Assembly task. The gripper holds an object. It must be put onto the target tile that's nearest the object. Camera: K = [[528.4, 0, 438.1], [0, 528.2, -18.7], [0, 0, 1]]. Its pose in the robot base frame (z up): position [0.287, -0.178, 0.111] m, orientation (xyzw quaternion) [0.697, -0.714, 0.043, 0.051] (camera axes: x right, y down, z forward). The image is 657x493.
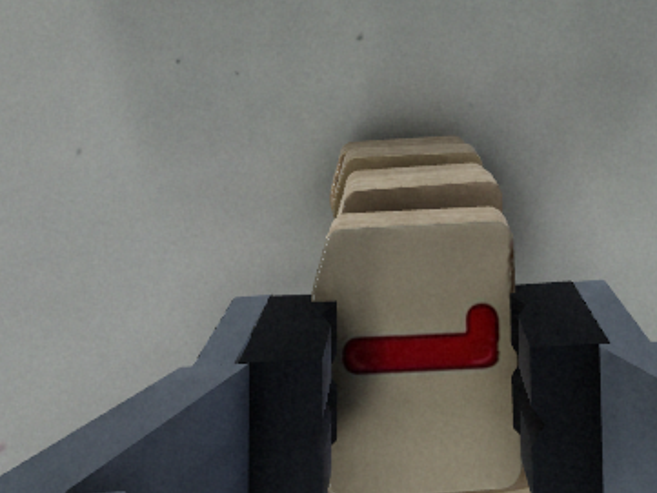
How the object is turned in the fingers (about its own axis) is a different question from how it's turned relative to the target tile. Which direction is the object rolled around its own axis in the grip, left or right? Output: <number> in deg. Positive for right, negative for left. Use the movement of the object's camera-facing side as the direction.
-1
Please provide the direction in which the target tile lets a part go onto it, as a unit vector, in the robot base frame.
[0.00, 0.00, -1.00]
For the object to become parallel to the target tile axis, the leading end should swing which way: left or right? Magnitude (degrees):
4° left
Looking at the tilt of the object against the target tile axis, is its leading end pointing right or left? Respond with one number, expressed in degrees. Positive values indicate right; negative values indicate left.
4
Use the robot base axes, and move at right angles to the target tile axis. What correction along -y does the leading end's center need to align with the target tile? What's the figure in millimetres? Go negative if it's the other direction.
2
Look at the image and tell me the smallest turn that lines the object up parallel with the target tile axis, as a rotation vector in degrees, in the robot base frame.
[4, -4, 0]
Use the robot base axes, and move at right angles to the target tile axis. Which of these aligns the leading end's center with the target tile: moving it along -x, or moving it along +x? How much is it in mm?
0 mm
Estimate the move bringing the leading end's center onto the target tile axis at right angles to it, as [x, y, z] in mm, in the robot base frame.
[0.4, -1.8, 0.0]
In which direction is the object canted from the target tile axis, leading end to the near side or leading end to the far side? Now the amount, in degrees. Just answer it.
5° to the far side
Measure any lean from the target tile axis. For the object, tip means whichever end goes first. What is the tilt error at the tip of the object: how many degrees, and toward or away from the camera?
5° away from the camera
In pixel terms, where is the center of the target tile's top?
x=421, y=293
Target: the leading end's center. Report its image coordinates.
x=415, y=333
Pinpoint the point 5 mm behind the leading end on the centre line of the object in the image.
x=416, y=354
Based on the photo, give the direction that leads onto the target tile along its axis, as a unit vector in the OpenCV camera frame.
[-0.13, -0.01, 0.99]
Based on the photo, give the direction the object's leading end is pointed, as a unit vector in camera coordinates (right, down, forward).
[-0.06, 0.06, 1.00]
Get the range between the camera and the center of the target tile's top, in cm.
10.1 cm
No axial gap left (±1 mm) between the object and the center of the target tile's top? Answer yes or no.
no
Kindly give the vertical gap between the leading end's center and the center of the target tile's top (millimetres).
9
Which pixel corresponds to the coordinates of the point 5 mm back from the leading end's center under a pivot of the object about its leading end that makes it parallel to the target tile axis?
x=418, y=357
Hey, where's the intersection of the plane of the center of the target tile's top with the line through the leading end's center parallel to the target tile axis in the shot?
x=410, y=297
